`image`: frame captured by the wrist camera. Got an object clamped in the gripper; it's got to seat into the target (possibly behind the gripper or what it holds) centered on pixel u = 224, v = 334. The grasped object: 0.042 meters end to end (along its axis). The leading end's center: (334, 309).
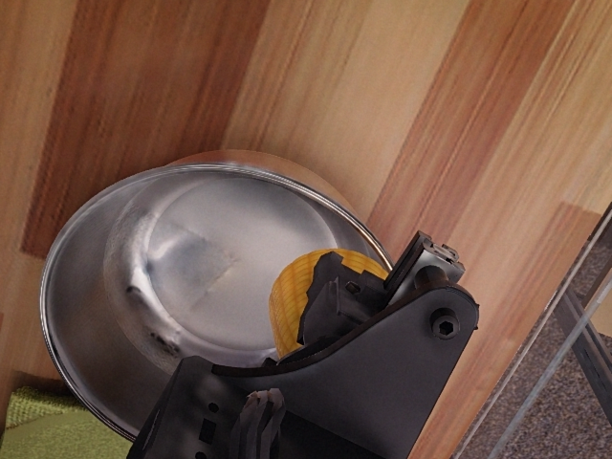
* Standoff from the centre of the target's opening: 2 mm
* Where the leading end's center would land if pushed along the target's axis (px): (334, 307)

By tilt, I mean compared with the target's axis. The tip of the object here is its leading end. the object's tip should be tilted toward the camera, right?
yes

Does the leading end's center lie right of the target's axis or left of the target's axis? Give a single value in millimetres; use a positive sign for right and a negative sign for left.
33

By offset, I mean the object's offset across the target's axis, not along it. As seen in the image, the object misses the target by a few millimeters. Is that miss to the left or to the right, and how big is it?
To the right, 33 mm
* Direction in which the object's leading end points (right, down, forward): [0.05, -0.34, 0.94]

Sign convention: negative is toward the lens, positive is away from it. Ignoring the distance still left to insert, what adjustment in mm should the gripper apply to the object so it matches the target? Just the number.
17
